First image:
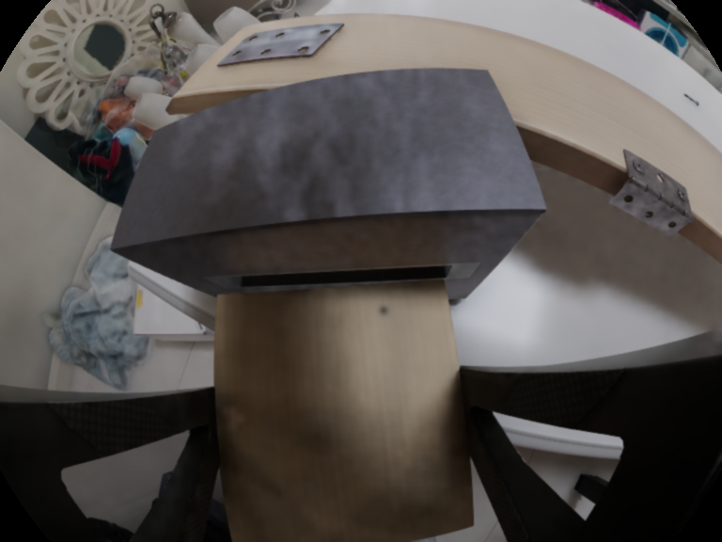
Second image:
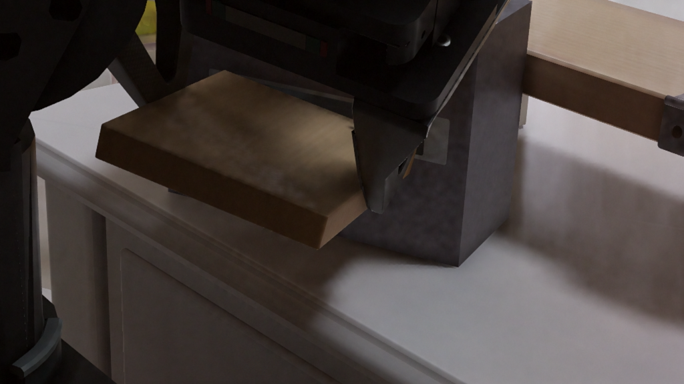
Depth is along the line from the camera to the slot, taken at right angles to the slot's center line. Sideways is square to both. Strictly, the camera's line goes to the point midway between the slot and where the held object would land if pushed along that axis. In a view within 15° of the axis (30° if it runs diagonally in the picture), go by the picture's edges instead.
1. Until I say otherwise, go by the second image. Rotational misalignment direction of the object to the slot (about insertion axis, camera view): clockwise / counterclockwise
clockwise
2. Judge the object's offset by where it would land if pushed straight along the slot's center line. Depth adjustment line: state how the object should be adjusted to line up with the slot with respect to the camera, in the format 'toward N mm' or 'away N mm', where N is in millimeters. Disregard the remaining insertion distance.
toward 0.9 mm
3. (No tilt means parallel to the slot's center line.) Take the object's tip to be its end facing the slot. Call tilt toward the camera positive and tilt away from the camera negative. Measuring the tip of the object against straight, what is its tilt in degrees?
-7°
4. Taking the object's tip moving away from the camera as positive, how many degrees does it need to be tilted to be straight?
-7°
